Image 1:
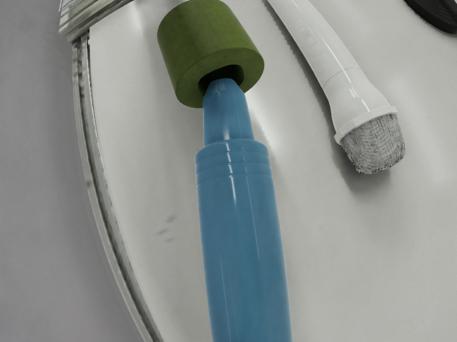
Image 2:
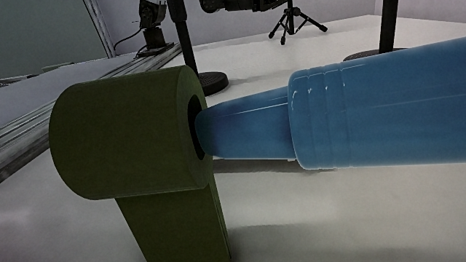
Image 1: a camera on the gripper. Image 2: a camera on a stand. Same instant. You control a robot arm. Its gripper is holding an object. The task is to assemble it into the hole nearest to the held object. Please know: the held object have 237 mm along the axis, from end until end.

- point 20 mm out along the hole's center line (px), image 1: (237, 115)
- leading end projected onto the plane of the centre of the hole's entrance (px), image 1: (221, 84)

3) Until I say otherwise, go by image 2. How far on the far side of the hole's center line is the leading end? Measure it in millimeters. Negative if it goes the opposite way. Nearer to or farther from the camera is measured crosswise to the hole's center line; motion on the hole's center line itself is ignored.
+0.5
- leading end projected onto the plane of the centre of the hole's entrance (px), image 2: (199, 132)
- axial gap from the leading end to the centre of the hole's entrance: 2.1 mm
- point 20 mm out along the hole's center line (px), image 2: (249, 119)
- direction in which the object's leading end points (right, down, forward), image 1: [-0.11, -0.96, 0.28]
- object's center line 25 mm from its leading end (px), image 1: (228, 132)
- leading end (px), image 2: (205, 132)
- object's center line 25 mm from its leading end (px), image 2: (267, 124)

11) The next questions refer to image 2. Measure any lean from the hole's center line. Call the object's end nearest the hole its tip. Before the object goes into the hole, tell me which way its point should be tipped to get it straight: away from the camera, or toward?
Toward

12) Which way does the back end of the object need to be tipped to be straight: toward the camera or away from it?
The back end needs to be tipped away from the camera.

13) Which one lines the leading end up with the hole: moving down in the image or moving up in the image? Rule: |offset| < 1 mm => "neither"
up

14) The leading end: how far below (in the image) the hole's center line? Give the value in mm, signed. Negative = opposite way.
+2.5
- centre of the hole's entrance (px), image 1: (221, 82)
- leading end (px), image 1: (223, 88)
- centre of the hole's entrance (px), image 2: (198, 126)
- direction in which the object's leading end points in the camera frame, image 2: [-0.92, 0.11, 0.38]
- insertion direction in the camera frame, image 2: [-0.98, 0.13, 0.12]

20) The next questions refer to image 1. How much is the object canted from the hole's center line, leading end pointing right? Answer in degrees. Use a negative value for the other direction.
+14
